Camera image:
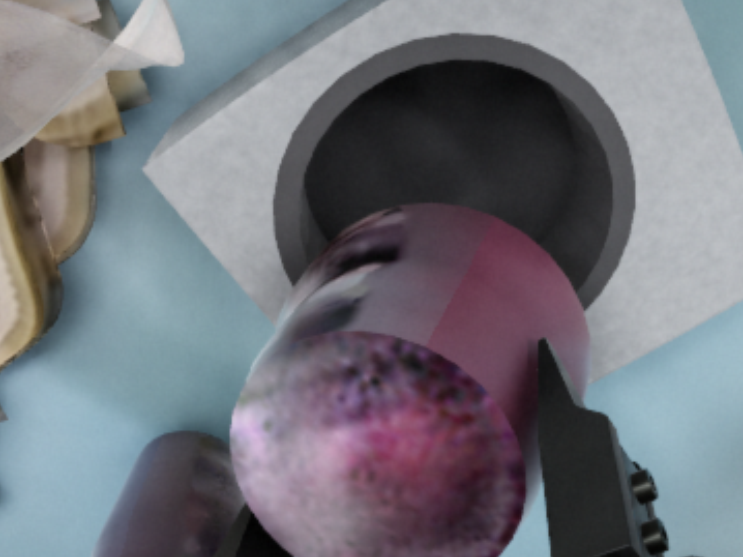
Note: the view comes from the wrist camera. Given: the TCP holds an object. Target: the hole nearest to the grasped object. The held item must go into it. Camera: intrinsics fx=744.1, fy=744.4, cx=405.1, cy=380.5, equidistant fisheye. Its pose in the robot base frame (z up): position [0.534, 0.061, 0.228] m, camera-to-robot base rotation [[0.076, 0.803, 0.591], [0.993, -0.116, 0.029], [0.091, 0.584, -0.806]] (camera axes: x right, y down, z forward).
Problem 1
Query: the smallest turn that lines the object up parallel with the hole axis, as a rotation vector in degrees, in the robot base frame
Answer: [-19, 12, 0]
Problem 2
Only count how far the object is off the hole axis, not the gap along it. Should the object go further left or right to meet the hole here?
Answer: right
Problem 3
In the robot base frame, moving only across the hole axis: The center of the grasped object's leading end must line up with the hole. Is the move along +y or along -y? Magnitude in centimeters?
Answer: +y, 1.04 cm
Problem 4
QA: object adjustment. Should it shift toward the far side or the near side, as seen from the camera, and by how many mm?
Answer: Near side, 29.4 mm
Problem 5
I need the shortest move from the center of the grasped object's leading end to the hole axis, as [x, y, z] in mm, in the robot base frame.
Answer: [-32.2, 10.4, 0.0]
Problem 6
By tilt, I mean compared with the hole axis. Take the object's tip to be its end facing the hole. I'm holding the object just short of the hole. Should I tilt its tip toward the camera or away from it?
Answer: Toward the camera.
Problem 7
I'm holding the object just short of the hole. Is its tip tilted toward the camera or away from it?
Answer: Away from the camera.
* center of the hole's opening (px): [460, 217]
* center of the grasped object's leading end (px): [435, 355]
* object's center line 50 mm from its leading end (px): [385, 449]
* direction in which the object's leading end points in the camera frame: [0.25, -0.42, 0.87]
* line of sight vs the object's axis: 26°
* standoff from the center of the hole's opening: 1.59 cm
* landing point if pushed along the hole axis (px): [428, 324]
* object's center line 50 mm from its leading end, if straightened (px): [464, 485]
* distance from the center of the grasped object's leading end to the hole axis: 3.38 cm
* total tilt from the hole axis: 22°
